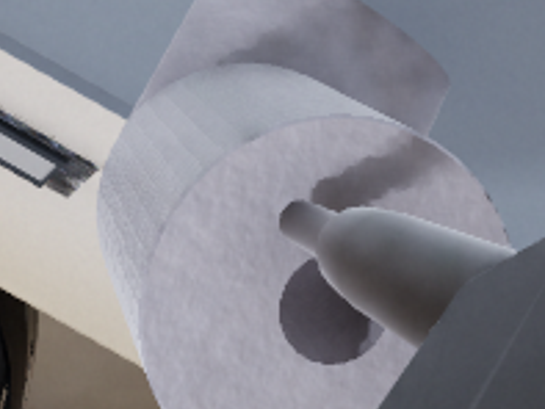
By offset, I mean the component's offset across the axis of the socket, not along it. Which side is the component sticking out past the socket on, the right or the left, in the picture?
left

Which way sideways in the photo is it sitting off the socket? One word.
left

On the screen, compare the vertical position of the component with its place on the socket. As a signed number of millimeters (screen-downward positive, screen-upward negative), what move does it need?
+9 mm

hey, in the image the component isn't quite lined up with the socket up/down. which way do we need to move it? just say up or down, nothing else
down

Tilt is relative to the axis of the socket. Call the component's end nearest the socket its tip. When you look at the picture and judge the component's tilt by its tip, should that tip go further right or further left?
The tip should go further right.

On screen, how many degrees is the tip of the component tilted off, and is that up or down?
2°, down

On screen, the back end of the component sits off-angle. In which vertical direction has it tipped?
Up

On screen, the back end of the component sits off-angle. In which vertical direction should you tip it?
Down
